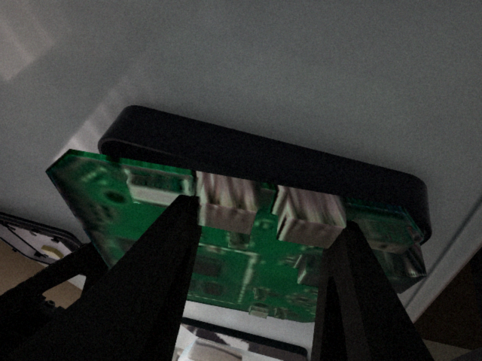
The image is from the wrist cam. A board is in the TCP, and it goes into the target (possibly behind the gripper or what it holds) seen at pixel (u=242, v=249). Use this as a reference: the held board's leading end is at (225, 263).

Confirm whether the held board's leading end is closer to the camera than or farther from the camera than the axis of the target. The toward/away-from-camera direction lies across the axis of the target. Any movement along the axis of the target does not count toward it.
Closer
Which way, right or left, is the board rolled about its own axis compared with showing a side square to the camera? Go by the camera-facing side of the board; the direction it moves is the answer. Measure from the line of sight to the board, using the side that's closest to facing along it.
Left
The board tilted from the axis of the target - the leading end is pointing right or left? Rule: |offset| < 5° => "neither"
Left
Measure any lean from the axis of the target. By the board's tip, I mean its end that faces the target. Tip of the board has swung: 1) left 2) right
1
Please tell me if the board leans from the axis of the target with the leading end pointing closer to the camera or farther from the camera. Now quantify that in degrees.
3.1° farther
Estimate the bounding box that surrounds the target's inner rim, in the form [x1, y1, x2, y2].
[93, 134, 440, 313]
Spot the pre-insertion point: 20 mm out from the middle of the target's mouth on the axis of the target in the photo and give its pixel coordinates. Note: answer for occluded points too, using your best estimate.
(229, 293)
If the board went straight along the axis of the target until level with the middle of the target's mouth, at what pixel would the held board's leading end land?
(235, 230)
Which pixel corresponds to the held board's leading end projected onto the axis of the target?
(234, 279)
